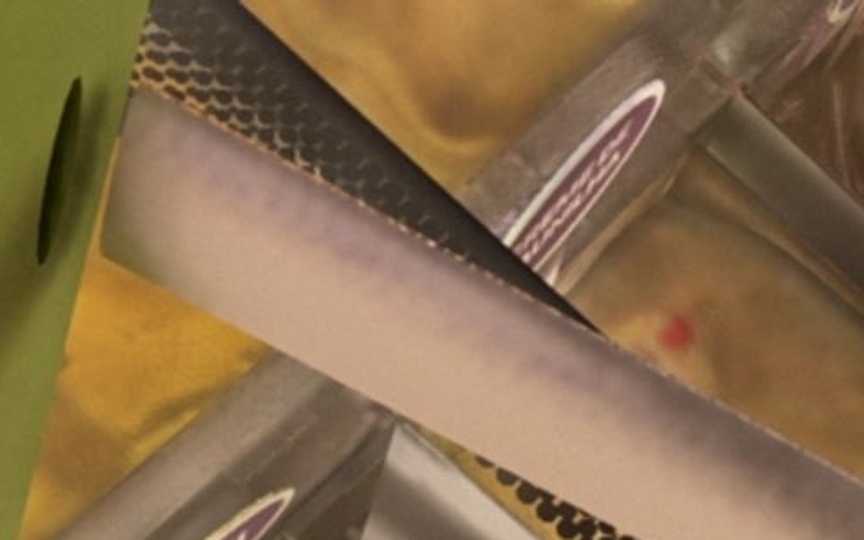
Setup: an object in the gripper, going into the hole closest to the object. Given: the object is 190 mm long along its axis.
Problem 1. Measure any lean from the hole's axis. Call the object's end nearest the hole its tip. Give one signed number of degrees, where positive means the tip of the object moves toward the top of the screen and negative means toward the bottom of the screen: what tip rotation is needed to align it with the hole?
3

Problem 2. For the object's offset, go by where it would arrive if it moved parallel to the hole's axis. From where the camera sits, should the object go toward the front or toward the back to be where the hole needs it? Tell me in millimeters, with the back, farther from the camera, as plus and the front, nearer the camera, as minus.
-4 mm

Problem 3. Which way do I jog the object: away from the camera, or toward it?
toward

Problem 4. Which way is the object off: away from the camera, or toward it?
away

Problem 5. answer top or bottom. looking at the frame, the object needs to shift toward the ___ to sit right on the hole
bottom

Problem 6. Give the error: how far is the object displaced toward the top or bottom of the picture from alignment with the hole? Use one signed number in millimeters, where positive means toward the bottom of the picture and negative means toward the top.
-3 mm

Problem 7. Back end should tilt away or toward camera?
toward
